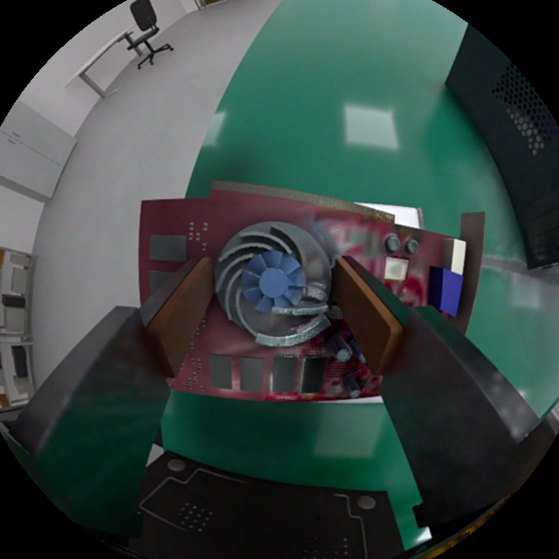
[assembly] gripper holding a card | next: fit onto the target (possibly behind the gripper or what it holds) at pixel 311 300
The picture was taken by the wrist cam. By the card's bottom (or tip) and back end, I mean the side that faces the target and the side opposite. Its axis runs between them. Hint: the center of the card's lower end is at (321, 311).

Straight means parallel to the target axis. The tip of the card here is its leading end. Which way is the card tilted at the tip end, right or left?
Left

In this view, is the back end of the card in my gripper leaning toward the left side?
No

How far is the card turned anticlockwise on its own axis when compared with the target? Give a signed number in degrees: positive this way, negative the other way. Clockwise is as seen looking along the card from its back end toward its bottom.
-1

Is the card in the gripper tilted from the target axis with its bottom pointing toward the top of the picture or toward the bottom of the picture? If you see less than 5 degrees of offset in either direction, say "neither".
Up

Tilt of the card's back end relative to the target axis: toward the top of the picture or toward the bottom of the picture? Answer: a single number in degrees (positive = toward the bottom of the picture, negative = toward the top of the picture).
17

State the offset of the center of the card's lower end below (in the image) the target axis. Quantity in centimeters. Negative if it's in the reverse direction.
0.6

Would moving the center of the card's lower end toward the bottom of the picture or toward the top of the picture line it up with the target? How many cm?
0.6 cm up

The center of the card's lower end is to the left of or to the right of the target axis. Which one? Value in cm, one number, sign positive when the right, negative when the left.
0.6
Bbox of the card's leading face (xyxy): [140, 180, 461, 402]
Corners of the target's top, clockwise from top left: (208, 204), (422, 207), (417, 401), (194, 384)
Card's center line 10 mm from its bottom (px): (326, 319)
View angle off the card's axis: 23 degrees
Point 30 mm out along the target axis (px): (310, 299)
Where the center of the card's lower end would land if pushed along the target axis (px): (319, 309)
